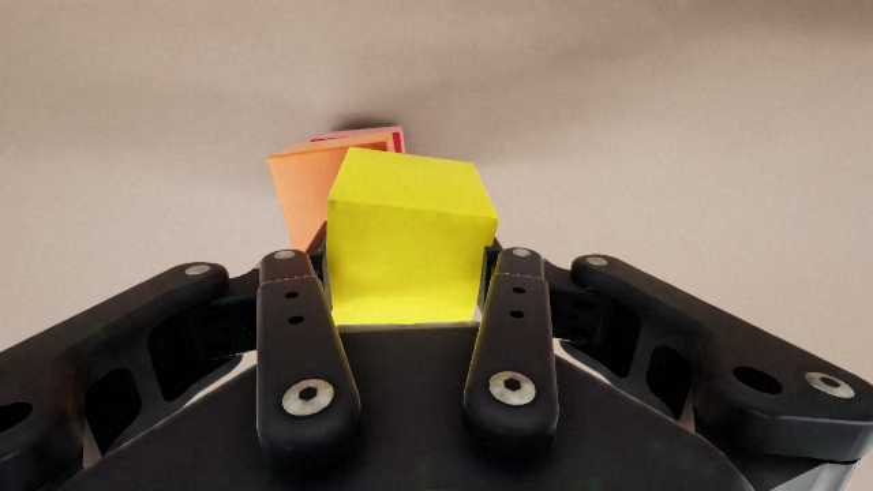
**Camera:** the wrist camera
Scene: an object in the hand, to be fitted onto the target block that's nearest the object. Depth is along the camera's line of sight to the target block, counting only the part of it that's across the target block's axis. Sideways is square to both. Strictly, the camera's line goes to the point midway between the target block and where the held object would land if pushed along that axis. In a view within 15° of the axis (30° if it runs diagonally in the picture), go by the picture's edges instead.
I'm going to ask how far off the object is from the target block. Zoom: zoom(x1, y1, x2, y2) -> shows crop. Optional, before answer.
zoom(170, 0, 610, 440)
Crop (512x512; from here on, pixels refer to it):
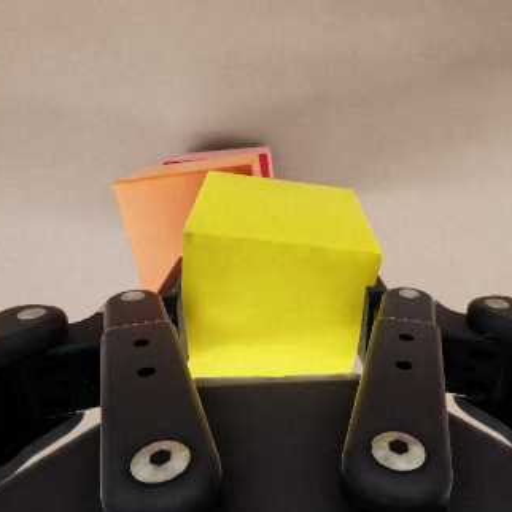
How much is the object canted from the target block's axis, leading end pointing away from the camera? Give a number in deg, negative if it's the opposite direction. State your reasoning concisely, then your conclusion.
Leading end at (274, 244)
30 mm back along its center line: (274, 288)
If it were straight, that would be at (273, 272)
The difference has a component of 14.5 px further from the camera
At about 3.13 px/mm, that's 14.5 / 3.13 = 4.6 mm
Its back end leans asin(4.6 / 30) = 9° that way, so its leading end points nearer to the camera
Answer: -9
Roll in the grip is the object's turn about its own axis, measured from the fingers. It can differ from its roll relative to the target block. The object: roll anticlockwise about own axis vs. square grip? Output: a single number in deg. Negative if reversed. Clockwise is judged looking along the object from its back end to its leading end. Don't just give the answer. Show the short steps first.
Across its leading end, its midline runs from (205, 237) to (339, 251)
Square in the fingers, that would run from (205, 244) to (340, 244)
So it's rolled about 7° clockwise
Answer: -7
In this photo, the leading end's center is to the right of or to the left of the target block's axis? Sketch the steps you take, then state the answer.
Leading end at (274, 244), target block at (196, 240)
Gap along the axis ≈ 6.2 mm
Pushed straight on, it lands at (274, 240)
Its miss has a component of 73.3 px to the right
Scale that way ≈ 2.74 px/mm
Offset = 73.3 / 2.74 = 26.8 mm
Answer: Right
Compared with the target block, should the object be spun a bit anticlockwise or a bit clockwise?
anticlockwise
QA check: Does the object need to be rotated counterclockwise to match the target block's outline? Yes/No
Yes
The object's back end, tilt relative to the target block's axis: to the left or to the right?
Right
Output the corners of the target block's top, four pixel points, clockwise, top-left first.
(110, 182), (251, 162), (273, 292), (147, 310)
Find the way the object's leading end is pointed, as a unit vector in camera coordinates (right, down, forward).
[-0.07, -0.52, 0.85]
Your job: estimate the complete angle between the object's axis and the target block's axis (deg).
10 degrees
